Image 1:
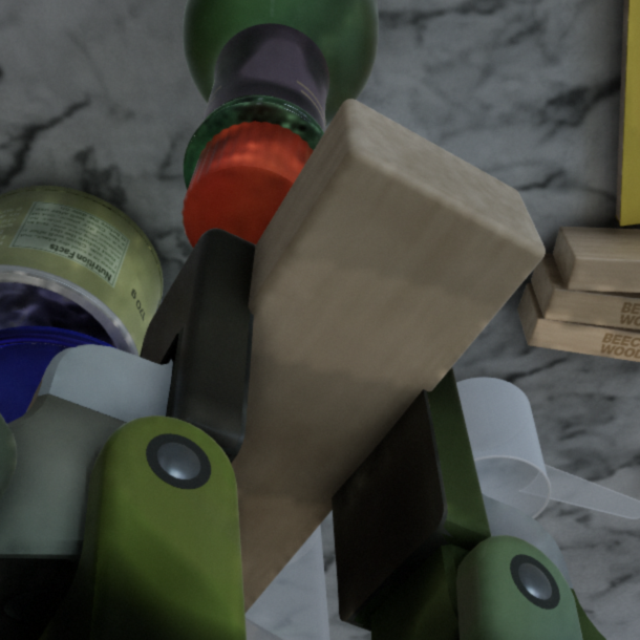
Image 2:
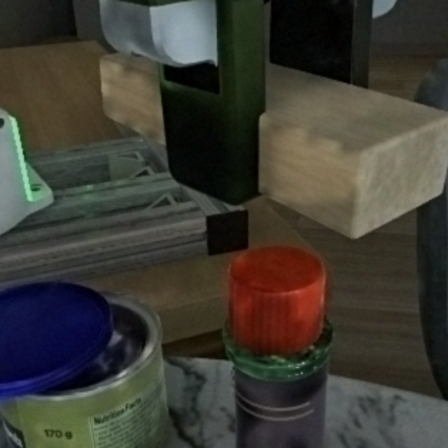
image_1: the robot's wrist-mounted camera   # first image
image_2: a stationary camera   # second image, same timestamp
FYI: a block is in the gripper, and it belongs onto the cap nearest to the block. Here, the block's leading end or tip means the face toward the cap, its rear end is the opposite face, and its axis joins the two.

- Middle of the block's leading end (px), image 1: (285,359)
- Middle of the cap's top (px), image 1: (250,225)
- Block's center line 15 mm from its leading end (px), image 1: (284,434)
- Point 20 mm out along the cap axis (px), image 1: (239,296)
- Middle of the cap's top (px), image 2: (277,267)
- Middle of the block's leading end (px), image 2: (252,154)
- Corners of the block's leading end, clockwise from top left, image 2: (104,122), (189,98), (444,195), (355,244)
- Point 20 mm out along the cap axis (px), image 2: (276,189)
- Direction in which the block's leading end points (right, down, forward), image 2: [0.01, 0.89, 0.46]
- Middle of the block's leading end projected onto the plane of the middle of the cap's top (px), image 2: (255,280)
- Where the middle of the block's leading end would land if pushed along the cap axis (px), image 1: (293,241)
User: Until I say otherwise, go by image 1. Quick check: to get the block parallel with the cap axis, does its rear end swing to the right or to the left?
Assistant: Left
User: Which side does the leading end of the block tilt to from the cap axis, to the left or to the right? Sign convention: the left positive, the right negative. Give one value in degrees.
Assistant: 2
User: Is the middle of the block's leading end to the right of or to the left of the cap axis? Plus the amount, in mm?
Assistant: Right, 7.5 mm
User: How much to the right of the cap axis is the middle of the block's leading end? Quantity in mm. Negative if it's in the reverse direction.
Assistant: 7.5
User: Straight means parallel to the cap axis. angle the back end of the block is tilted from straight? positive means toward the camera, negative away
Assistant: +2°
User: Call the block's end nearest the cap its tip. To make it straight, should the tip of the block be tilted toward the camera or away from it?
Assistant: The tip should be tilted 2° toward the camera.
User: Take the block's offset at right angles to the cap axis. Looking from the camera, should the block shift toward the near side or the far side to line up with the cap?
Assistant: Near side
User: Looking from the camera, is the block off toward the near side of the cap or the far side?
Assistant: Far side
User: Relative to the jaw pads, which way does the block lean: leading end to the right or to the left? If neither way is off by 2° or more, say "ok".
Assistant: ok
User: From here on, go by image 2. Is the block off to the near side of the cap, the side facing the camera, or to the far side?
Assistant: near
